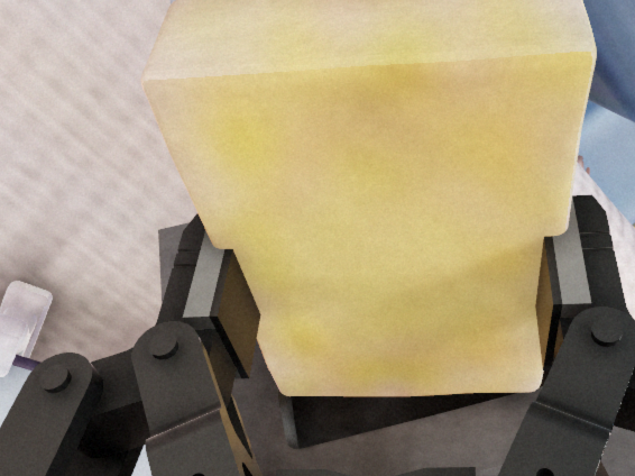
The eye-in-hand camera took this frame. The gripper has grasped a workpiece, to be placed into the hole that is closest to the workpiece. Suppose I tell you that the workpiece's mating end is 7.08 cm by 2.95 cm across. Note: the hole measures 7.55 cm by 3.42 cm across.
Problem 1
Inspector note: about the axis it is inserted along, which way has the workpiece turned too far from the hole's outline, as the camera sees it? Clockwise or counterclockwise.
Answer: clockwise
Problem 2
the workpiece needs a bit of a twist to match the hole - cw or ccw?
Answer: ccw
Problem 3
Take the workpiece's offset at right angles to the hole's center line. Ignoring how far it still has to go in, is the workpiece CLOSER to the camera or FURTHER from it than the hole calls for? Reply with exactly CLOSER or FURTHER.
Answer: FURTHER
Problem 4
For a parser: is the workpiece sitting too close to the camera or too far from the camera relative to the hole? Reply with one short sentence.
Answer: It is too far from the camera.
